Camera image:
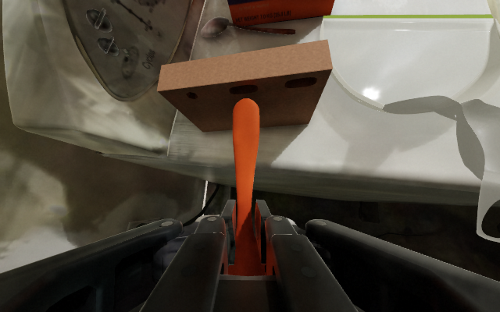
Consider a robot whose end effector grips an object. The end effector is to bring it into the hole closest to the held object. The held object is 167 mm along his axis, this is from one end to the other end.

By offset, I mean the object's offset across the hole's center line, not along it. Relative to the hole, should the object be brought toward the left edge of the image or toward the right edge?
It should be brought toward the left edge.
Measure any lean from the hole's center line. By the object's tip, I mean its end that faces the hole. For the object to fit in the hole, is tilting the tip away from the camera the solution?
Yes
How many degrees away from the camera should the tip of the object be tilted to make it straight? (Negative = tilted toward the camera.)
6.5°
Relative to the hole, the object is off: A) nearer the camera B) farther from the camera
A
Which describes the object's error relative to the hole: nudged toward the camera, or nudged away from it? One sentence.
It's nudged toward the camera.
